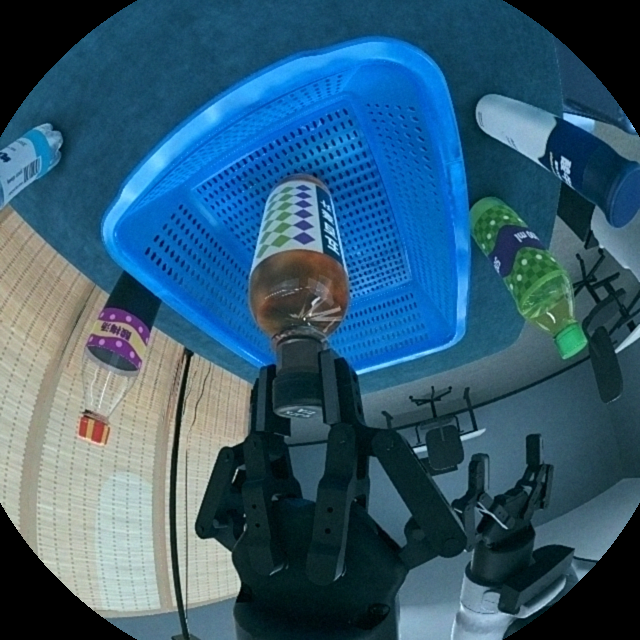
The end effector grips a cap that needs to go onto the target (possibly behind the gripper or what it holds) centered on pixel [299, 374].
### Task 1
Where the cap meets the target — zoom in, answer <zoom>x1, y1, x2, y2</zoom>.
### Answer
<zoom>250, 330, 350, 430</zoom>
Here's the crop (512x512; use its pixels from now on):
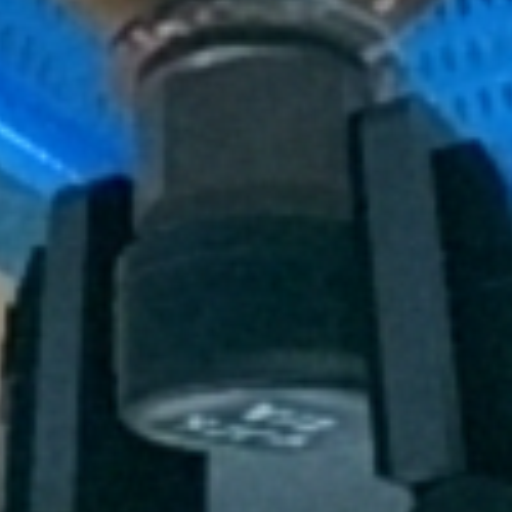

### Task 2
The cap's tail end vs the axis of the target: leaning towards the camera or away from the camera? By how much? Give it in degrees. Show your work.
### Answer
Leading end at (264, 269)
10 mm back along its center line: (267, 363)
If it were straight, that would be at (267, 362)
The difference has a component of 0.8 px away from the camera
At about 3.16 px/mm, that's 0.8 / 3.16 = 0.3 mm
Its tail end leans asin(0.3 / 10) = 2° that way, so its leading end points towards the camera
=> 2 deg away

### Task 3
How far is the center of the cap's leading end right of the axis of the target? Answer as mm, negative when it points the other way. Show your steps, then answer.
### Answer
Leading end at (264, 269), target at (255, 229)
Gap along the axis ≈ 3.0 mm
Pushed straight on, it lands at (264, 243)
Its miss has a component of 8.0 px right
Scale that way ≈ 9.88 px/mm
Offset = 8.0 / 9.88 = 0.8 mm
=> 0.8

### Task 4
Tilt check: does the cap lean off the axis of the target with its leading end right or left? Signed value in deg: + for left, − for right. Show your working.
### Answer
Leading end at (264, 269)
10 mm back along its center line: (267, 363)
If it were straight, that would be at (267, 362)
The difference has a component of 0.2 px right
At about 10.19 px/mm, that's 0.2 / 10.19 = 0.0 mm
Its tail end leans asin(0.0 / 10) = 0° that way
=> 0

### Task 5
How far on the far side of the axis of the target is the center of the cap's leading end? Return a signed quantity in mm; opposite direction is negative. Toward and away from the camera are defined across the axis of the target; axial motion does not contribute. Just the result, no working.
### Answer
3.3

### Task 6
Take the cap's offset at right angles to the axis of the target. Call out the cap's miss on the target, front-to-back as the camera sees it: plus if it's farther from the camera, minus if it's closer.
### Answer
+3.3 mm
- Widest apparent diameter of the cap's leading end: 295 px
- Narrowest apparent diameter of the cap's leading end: 106 px
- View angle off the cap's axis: 69 deg
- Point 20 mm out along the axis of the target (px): (260, 421)
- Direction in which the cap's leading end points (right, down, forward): [-0.06, -0.82, 0.57]
